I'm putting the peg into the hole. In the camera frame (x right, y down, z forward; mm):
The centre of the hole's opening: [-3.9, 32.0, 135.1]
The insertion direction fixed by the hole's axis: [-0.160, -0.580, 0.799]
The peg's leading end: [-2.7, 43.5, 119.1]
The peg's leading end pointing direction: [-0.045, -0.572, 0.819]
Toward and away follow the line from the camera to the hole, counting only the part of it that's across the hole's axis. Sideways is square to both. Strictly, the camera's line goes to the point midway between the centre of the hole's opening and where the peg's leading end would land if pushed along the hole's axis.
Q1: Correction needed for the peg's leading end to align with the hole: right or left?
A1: right
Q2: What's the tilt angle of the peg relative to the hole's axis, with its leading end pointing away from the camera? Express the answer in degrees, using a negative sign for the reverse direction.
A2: 2
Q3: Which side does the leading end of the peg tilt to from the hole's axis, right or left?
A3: right
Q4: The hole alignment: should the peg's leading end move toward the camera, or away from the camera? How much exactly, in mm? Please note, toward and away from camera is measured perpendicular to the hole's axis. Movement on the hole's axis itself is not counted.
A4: away, 0.3 mm
